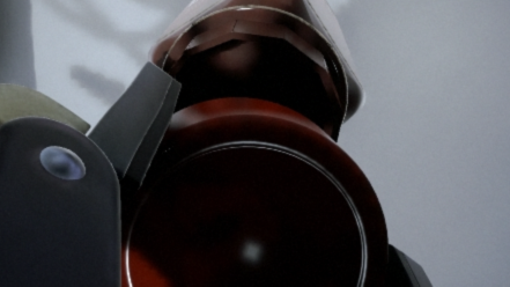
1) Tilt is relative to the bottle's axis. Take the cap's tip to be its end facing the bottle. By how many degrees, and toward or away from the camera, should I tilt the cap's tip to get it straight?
15.4 degrees, toward the camera.

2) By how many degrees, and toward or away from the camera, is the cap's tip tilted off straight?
15.4 degrees, away from the camera.

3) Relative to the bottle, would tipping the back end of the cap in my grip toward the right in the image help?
No

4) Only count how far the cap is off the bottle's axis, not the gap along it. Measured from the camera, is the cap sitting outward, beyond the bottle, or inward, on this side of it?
Outward
